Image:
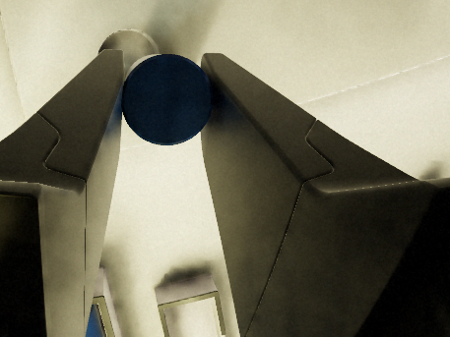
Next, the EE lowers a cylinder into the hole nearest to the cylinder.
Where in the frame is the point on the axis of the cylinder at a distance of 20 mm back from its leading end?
(159, 89)

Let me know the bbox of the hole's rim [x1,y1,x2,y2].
[97, 29, 159, 91]

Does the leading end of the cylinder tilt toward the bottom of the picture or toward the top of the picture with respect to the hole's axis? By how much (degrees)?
Down, 1.9°

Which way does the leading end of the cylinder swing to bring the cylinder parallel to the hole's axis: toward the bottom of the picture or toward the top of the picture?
Up

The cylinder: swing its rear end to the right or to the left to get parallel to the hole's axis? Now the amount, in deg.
Right, 3.0°

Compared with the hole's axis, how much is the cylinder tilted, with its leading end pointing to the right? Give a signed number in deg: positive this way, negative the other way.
3.0

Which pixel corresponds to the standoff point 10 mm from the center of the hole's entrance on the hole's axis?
(130, 62)

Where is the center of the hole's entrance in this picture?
(128, 60)

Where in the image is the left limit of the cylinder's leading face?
(124, 85)

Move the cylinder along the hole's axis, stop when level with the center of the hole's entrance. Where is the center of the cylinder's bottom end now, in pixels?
(154, 84)

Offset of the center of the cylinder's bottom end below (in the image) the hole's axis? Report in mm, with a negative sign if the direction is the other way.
6.3

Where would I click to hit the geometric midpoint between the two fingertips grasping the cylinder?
(153, 74)

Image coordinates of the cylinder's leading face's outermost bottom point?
(155, 115)

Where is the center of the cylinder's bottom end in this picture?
(155, 85)
